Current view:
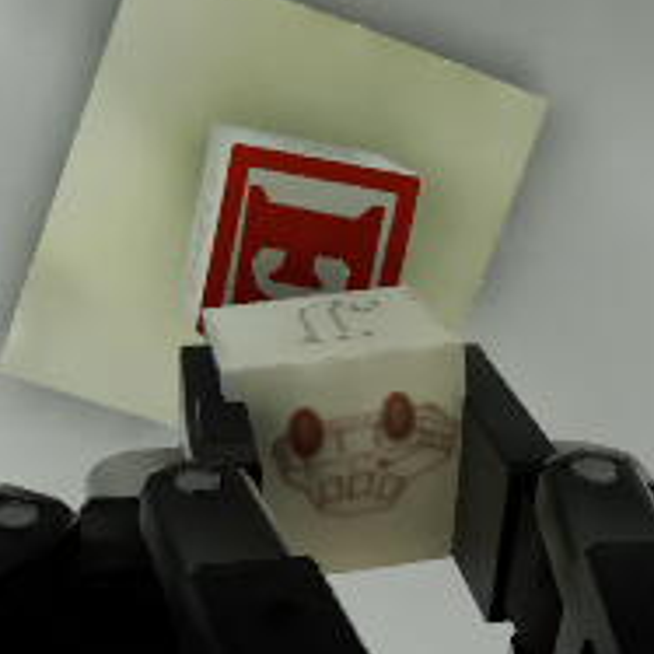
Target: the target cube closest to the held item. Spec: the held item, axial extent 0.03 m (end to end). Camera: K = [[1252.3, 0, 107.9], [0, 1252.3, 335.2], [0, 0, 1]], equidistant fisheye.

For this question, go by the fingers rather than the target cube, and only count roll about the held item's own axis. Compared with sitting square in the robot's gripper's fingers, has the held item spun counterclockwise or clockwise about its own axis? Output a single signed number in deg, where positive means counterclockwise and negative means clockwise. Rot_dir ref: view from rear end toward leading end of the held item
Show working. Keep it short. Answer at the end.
Across its leading end, its midline runs from (210, 405) to (411, 379)
Square in the fingers, that would run from (210, 393) to (411, 390)
So it's rolled about 7° counterclockwise
Answer: 7

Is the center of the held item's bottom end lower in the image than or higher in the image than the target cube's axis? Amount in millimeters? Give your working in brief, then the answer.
Leading end at (312, 392), target cube at (309, 255)
Gap along the axis ≈ 7.3 mm
Pushed straight on, it lands at (303, 379)
Its miss has a component of 123.6 px down in the image
Scale that way ≈ 6.52 px/mm
Offset = 123.6 / 6.52 = 19.0 mm
Answer: 19.0 mm lower

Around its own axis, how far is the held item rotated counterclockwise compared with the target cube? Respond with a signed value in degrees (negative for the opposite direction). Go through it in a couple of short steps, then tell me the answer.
Across its leading end, its midline runs from (210, 405) to (411, 379)
Matched to the target cube, that would run from (212, 375) to (408, 408)
So it's rolled about 17° counterclockwise
Answer: 17

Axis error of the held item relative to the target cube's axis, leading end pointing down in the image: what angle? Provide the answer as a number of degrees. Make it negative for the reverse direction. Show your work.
Leading end at (312, 392)
30 mm back along its center line: (351, 463)
If it were straight, that would be at (355, 458)
The difference has a component of 4.7 px down in the image
At about 7.67 px/mm, that's 4.7 / 7.67 = 0.6 mm
Its rear end leans asin(0.6 / 30) = 1° that way, so its leading end points up in the image
Answer: -1

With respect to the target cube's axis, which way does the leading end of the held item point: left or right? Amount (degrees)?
1 deg right
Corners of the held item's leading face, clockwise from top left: (200, 308), (405, 283), (415, 471), (220, 497)
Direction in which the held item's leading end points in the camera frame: [-0.01, -0.25, 0.97]
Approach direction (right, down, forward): [-0.03, -0.23, 0.97]
